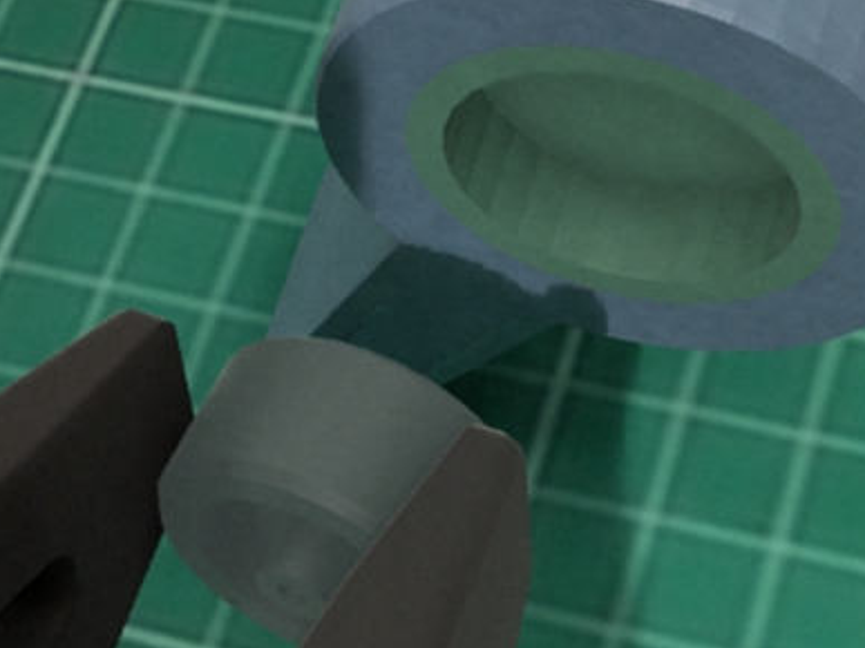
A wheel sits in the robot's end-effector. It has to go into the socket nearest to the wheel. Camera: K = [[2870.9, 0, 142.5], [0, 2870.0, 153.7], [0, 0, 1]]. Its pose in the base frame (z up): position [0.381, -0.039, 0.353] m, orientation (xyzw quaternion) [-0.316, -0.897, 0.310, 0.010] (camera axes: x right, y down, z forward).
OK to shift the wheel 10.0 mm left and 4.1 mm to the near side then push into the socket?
No. That move goes the wrong way. Swing the wheel's back end 9 deg right and 3 deg to the far side, pivoting on its leading end. Shift the wheel 10.0 mm right and 4.1 mm to the near side. Then push it straight in.

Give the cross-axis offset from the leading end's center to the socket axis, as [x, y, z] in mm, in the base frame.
[-6.2, 8.7, 1.7]

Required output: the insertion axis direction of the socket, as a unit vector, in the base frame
[-0.81, -0.58, 0.00]
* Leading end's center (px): (376, 436)
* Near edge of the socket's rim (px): (653, 84)
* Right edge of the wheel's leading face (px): (528, 509)
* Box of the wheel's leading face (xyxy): [227, 328, 531, 539]
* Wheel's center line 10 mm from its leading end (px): (308, 562)
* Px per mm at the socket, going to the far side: 8.1
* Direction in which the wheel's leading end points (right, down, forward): [0.46, -0.73, 0.51]
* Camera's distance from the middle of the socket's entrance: 19.1 cm
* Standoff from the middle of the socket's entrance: 21.1 mm
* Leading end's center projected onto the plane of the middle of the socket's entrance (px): (463, 167)
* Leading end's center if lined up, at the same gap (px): (538, 457)
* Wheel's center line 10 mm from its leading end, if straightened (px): (331, 575)
